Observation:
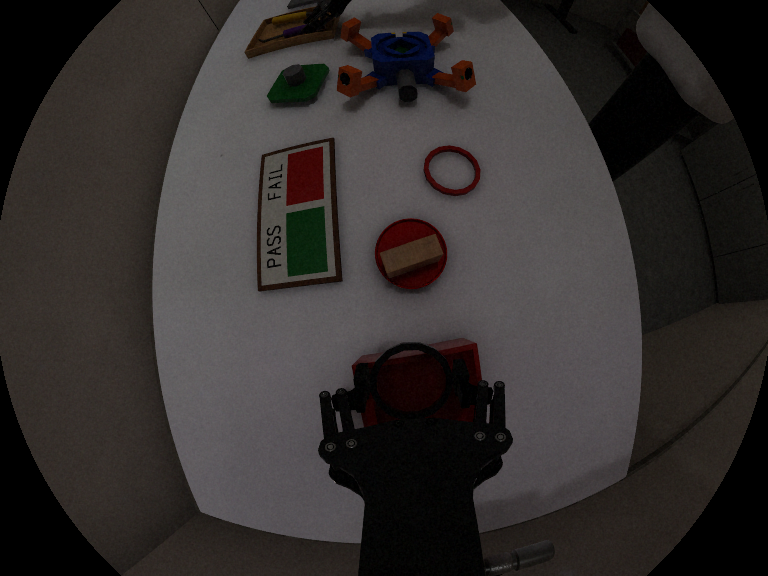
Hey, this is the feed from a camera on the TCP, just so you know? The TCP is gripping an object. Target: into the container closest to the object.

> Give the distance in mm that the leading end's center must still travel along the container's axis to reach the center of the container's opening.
6 mm
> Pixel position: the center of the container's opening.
(424, 414)
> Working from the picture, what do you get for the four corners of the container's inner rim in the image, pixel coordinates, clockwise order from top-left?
(356, 369), (473, 348), (484, 450), (377, 468)
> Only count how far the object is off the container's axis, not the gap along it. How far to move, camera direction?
29 mm away from the camera.
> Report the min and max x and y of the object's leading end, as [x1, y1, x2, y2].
[370, 341, 451, 417]
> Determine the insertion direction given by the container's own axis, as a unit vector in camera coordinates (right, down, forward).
[0.07, 0.09, 0.99]
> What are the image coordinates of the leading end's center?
(411, 381)
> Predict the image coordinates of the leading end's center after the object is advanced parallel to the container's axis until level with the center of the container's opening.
(410, 379)
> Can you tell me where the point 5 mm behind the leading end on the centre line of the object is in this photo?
(411, 383)
